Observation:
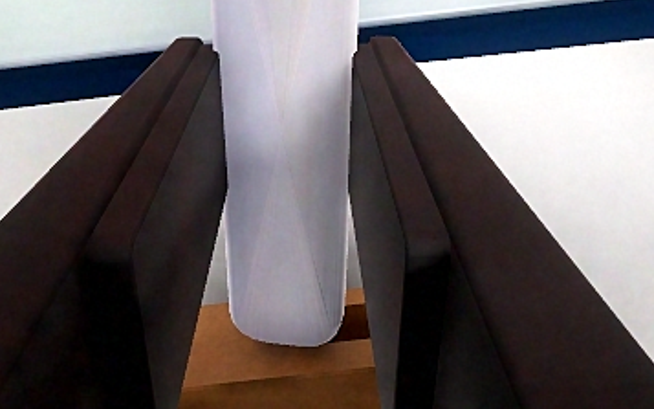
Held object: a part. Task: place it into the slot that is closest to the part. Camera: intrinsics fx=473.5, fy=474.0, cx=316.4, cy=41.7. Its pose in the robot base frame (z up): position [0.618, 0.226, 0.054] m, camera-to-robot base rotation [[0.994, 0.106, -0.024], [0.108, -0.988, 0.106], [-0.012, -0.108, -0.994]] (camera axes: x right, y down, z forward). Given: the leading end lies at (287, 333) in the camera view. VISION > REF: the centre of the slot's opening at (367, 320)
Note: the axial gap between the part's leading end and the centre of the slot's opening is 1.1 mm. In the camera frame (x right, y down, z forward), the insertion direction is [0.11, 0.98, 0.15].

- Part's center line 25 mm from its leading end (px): (286, 221)
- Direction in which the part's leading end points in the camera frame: [-0.01, 0.94, 0.34]
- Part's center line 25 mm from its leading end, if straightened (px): (269, 205)
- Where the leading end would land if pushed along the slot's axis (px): (287, 338)
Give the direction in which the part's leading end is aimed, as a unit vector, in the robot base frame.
[0.08, -0.90, -0.44]
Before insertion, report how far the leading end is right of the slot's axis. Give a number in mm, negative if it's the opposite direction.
-15.0
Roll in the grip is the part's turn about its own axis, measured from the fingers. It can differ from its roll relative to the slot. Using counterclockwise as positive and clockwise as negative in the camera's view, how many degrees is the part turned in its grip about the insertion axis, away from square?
-8°
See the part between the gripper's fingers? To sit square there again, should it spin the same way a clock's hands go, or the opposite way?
It should spin the opposite way to a clock's hands, by 8°.
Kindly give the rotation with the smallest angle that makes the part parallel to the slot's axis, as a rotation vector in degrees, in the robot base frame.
[-11, -4, 7]
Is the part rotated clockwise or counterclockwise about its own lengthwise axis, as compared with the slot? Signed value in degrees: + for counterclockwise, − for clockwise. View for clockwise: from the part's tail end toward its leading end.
-7
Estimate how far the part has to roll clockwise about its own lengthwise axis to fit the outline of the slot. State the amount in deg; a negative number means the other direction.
-7
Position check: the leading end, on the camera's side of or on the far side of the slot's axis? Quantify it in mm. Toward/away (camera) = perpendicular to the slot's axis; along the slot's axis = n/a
1.5 mm to the camera's side
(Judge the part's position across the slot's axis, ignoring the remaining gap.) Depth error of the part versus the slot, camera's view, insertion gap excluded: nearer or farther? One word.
nearer
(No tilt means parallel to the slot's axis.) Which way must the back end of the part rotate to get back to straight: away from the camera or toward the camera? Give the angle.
Away from the camera, 12°
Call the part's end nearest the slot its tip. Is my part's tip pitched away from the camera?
Yes.
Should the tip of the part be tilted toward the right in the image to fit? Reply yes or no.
yes
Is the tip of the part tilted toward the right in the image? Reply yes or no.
no
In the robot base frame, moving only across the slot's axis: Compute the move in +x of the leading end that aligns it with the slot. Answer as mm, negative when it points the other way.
14.4
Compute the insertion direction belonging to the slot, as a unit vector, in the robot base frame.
[0.21, -0.94, -0.25]
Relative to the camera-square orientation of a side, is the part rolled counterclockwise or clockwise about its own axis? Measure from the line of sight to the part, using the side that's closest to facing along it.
Clockwise
